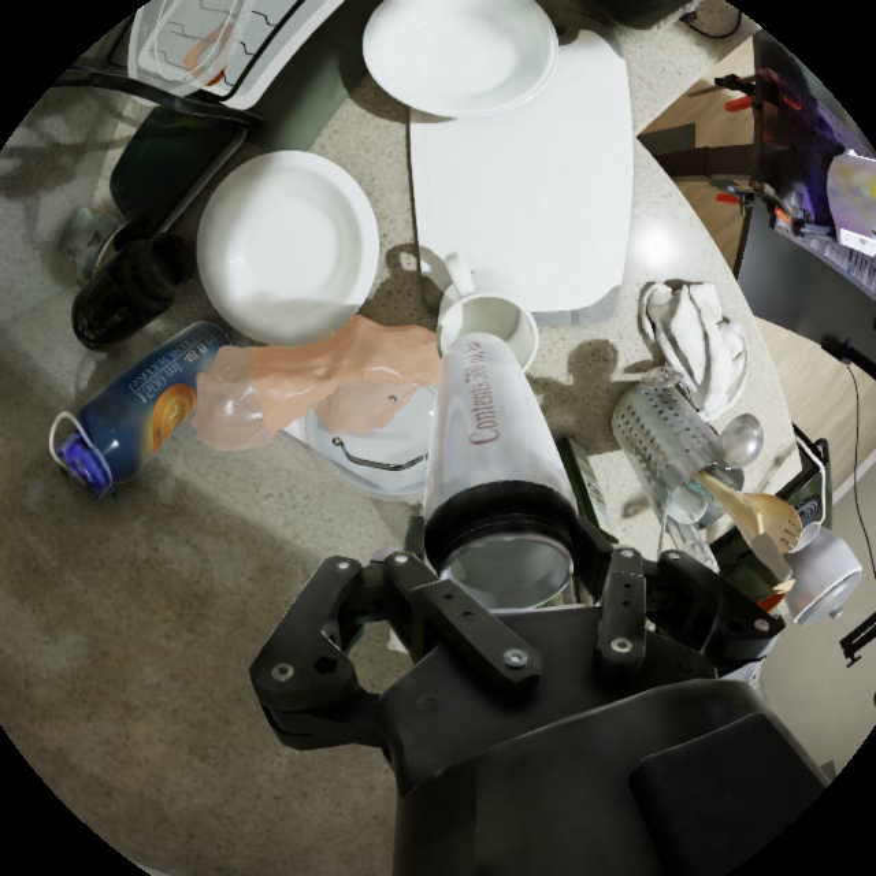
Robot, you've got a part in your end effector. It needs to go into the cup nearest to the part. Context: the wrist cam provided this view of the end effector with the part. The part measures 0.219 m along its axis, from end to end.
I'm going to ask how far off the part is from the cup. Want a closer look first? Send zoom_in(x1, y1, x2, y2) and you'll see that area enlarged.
zoom_in(290, 170, 700, 580)
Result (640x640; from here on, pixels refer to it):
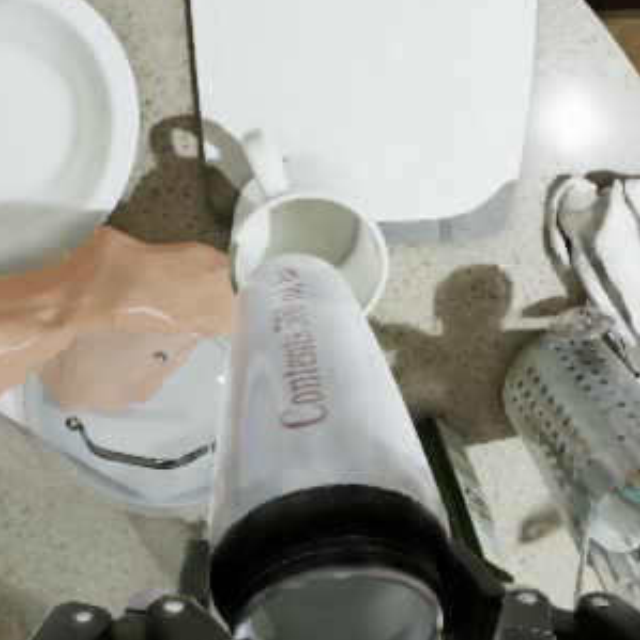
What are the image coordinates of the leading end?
(294, 311)
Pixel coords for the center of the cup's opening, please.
(309, 268)
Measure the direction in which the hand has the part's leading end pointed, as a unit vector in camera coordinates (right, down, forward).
[0.04, -0.54, 0.84]
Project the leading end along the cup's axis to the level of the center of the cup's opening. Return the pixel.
(293, 302)
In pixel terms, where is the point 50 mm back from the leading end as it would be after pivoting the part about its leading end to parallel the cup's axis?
(299, 354)
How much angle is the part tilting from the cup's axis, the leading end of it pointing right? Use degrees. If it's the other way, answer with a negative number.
-1
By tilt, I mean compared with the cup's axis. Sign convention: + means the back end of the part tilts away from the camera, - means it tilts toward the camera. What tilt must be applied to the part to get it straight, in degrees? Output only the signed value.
+4
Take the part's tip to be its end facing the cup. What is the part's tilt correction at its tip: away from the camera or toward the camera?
The tip needs 4° toward the camera.
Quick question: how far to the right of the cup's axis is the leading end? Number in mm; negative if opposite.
-12.3
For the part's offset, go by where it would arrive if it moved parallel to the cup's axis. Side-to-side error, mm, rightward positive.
-12.3 mm
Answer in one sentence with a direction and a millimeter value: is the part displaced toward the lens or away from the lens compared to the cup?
It is displaced 19.6 mm away from the lens.
